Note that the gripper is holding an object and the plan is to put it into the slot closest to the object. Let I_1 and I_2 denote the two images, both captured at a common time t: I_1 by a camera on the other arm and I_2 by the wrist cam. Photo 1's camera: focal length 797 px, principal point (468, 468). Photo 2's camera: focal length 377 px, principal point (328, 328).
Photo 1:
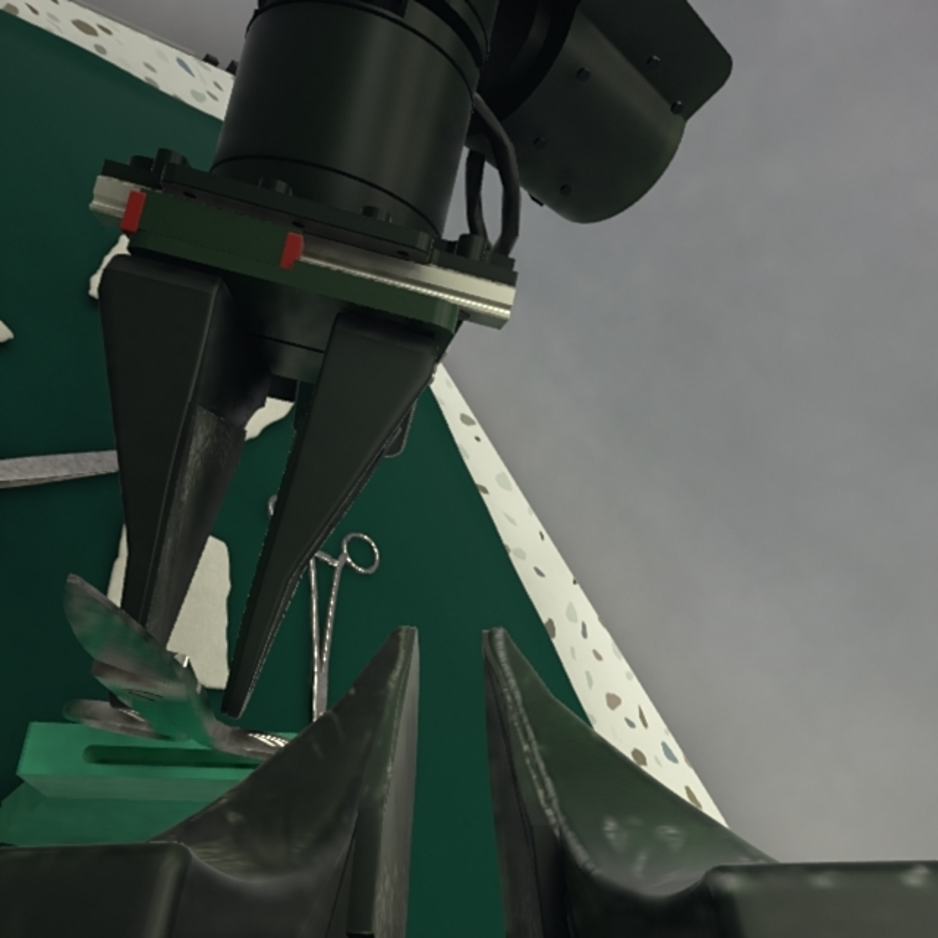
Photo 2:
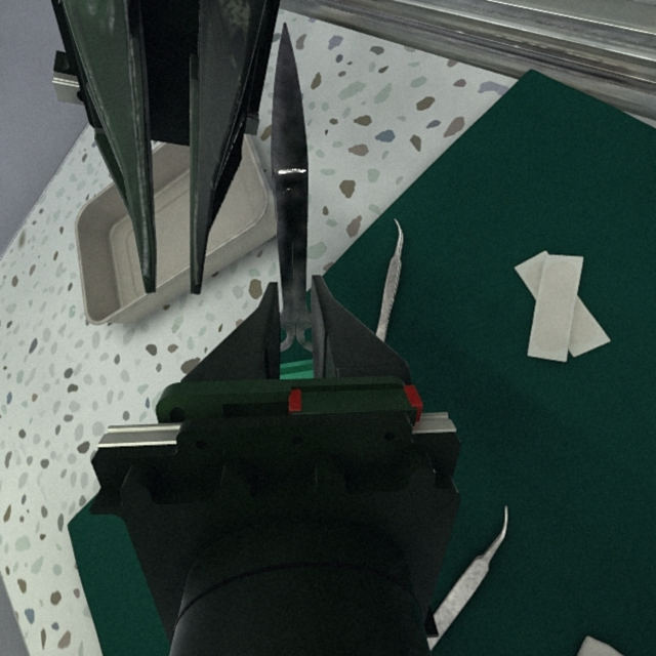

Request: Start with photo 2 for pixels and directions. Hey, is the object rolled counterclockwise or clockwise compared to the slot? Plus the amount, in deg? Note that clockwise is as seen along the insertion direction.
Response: 8° clockwise
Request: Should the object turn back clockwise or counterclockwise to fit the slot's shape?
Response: counterclockwise
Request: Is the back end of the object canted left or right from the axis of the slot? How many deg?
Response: 1° right
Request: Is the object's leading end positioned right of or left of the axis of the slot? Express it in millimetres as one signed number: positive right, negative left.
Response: 0
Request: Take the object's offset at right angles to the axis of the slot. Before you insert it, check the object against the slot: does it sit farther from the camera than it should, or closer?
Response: Closer
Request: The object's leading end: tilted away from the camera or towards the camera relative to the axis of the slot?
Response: towards
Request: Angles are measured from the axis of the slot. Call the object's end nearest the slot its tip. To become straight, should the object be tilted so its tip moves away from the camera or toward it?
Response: It should be tilted so its tip moves away from the camera.
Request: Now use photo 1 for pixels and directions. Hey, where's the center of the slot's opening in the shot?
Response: (199, 758)
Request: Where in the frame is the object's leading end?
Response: (198, 739)
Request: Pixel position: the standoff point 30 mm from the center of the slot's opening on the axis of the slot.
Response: (196, 733)
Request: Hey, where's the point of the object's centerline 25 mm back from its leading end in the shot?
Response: (190, 728)
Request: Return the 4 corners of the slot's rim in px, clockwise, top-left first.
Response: (84, 744), (310, 753), (309, 771), (80, 763)
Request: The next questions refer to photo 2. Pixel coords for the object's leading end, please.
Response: (296, 351)
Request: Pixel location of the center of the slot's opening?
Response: (297, 369)
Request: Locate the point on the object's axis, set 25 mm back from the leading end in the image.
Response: (295, 320)
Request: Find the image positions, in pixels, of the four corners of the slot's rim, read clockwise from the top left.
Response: (248, 373), (342, 358), (344, 364), (249, 380)
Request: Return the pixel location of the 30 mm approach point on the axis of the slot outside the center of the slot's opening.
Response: (295, 341)
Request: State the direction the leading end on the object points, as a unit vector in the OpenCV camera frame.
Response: [-0.04, 0.66, 0.75]
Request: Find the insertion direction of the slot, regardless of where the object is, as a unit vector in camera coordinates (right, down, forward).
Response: [-0.04, 0.57, 0.82]
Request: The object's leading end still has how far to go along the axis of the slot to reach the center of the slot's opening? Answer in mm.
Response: 20 mm
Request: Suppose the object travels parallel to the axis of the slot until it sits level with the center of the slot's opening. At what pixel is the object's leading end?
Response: (297, 370)
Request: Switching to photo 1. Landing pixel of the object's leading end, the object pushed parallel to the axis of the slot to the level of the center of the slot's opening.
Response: (200, 755)
